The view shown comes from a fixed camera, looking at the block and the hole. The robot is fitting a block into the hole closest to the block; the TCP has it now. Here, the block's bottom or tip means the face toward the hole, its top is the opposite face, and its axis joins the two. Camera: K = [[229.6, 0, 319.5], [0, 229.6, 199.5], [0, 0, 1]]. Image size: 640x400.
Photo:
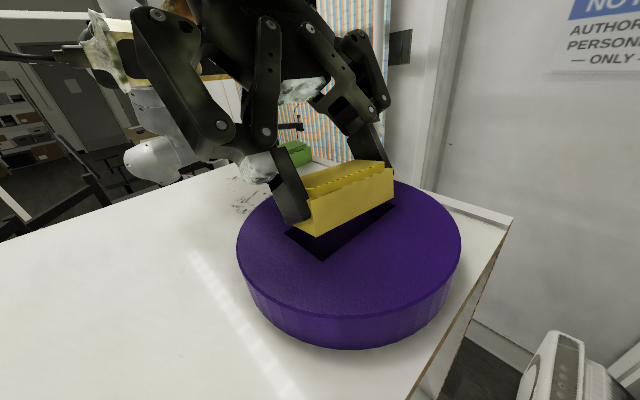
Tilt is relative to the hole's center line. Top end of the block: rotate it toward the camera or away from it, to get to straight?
Toward

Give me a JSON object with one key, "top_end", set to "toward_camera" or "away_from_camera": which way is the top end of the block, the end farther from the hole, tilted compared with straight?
{"top_end": "away_from_camera"}

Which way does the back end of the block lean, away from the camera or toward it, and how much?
Away from the camera, 11 degrees.

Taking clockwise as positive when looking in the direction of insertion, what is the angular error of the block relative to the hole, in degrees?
3°

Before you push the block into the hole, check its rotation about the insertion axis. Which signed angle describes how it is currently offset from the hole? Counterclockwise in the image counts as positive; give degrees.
-3°

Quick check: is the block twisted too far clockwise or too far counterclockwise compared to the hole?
clockwise

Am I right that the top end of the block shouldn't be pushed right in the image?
No

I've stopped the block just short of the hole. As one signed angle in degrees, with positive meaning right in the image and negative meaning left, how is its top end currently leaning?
-3°
